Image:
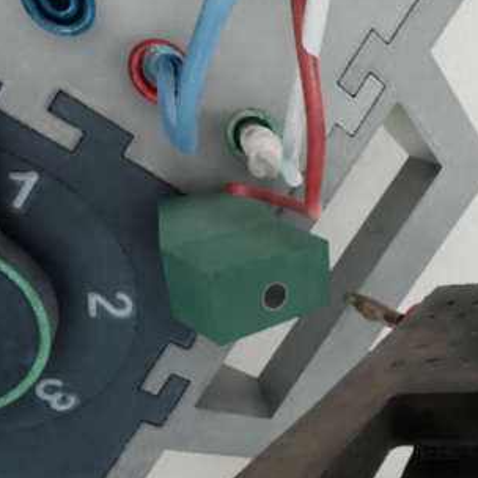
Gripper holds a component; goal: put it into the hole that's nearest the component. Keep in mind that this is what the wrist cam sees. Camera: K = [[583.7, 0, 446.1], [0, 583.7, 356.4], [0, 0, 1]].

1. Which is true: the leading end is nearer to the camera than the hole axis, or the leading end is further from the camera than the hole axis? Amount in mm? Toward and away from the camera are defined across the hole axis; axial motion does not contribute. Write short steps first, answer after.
Leading end at [347, 298], hole at [275, 296]
Gap along the axis ≈ 7.3 mm
Pushed straight in, it lands at [322, 287]
Its miss has a component of 38.7 px further from the camera
Scale that way ≈ 3.93 px/mm
Offset = 38.7 / 3.93 = 9.8 mm
Final answer: Further, 9.8 mm
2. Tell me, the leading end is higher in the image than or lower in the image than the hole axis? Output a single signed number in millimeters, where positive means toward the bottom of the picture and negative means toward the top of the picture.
-5.6
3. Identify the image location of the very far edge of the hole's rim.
[284, 300]
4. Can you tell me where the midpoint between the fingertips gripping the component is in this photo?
[471, 348]
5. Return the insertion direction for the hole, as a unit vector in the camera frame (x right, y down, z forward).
[-0.76, -0.36, 0.53]
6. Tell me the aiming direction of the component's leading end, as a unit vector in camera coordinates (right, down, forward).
[-0.76, -0.37, 0.54]
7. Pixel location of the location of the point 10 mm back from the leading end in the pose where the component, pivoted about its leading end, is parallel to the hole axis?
[383, 315]
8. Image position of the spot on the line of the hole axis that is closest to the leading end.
[299, 308]
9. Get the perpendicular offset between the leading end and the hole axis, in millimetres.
11.3 mm
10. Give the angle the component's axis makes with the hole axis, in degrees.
1 degree
